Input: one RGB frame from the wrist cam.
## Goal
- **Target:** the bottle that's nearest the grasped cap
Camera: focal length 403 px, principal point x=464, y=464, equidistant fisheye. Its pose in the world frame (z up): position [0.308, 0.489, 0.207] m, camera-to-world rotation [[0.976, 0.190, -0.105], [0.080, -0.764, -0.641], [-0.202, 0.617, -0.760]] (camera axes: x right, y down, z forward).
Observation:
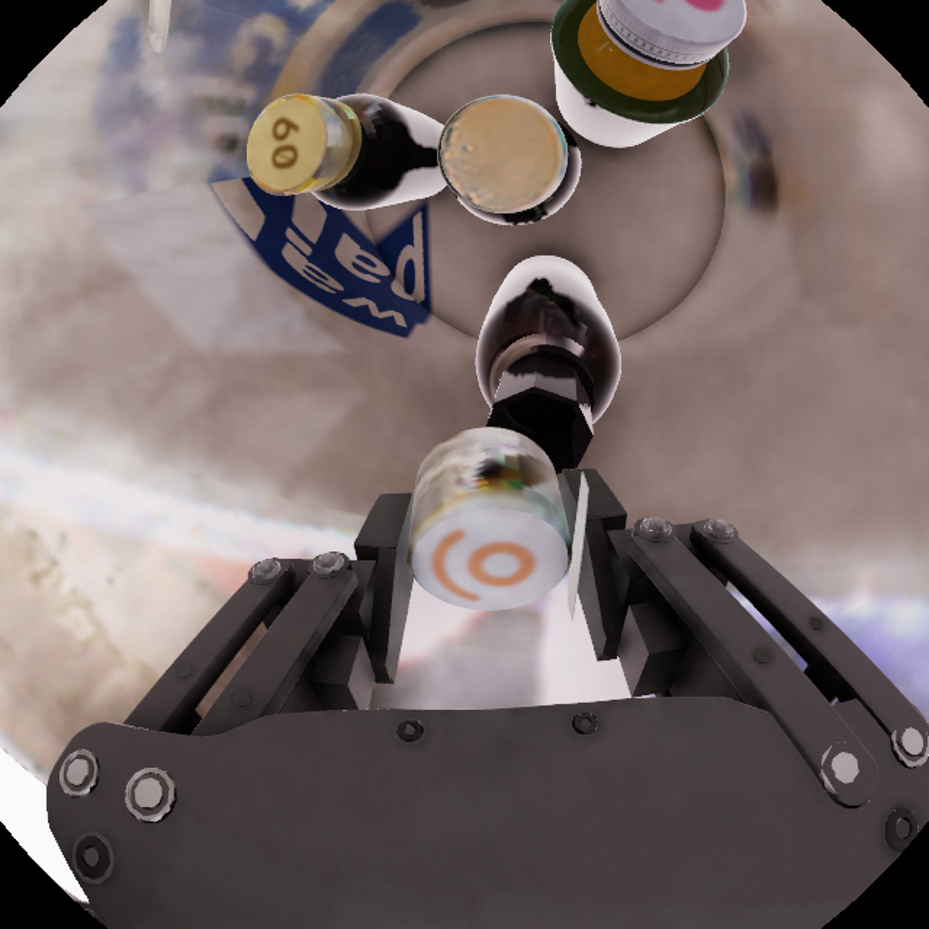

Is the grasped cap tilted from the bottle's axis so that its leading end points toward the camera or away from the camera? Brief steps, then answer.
If it were straight, the grasped cap would be seen about 43° from end-on
It's seen about 39° from end-on
Its rear end leans 43 - 39 = 4° toward the camera, so its leading end points away from the camera
Answer: Away

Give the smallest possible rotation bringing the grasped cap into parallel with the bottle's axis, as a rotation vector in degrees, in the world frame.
[5, -10, 0]

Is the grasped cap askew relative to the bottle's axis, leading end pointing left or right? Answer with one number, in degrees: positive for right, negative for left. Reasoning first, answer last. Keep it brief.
Leading end at x=487, y=492
20 mm back along its center line: x=490, y=562
If it were straight, that would be at x=469, y=565
The difference has a component of 20.2 px right
At about 5.56 px/mm, that's 20.2 / 5.56 = 3.6 mm
Its rear end leans asin(3.6 / 20) = 10° that way, so its leading end points left
Answer: -10

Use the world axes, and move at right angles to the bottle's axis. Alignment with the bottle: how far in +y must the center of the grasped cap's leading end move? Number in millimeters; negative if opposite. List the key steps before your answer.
Move right ≈ 9.0 mm, along [1.00, 0.02, 0.00]
Move away from the camera ≈ -5.7 mm, along [0.02, -1.00, 0.00]
y: 9.0 × 0.02 + -5.7 × -1.0 = 5.9 mm
Answer: +5.9

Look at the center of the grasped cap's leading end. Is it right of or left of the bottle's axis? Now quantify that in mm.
Left, 9.0 mm

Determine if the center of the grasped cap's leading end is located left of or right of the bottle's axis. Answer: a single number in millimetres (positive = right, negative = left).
-9.0

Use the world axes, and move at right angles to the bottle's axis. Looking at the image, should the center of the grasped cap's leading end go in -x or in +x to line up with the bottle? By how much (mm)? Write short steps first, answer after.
Move right ≈ 9.0 mm, along [1.00, 0.02, 0.00]
Move away from the camera ≈ -5.7 mm, along [0.02, -1.00, 0.00]
x: 9.0 × 1.0 + -5.7 × 0.02 = 8.9 mm
Answer: +x, 8.9 mm

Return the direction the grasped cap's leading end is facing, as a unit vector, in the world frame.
[-0.18, -0.09, -0.98]

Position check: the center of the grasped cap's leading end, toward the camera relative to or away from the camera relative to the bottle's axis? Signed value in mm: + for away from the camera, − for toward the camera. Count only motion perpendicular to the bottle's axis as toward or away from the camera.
+5.7

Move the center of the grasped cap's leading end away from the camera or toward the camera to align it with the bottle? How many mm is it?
Toward, 5.7 mm

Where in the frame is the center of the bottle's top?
x=537, y=436

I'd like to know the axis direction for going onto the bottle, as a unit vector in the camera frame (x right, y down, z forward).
[0.20, -0.62, 0.76]

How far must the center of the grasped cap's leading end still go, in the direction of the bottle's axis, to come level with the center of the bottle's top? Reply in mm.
15.9 mm

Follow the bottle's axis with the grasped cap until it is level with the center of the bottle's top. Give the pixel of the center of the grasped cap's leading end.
x=497, y=448

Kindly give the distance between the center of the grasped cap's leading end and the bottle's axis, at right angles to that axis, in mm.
10.6 mm
